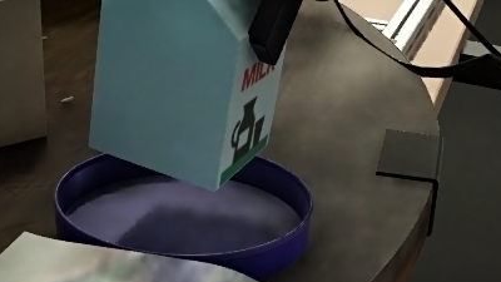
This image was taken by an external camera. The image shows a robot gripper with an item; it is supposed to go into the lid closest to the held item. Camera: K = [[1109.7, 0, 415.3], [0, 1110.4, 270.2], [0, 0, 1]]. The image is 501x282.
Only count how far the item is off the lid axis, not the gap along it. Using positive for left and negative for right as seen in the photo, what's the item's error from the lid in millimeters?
+1.8 mm

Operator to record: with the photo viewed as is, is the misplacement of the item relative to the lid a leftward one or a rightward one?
Leftward

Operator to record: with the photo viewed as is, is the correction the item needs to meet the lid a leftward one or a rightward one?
Rightward

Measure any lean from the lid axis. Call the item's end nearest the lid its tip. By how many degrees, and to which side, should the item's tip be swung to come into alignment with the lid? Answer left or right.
8 degrees, right

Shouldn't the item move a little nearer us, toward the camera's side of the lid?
Yes

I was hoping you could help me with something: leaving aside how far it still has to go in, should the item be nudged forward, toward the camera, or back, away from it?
forward

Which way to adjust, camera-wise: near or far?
Near.

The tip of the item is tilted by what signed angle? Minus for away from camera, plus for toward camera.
-2°
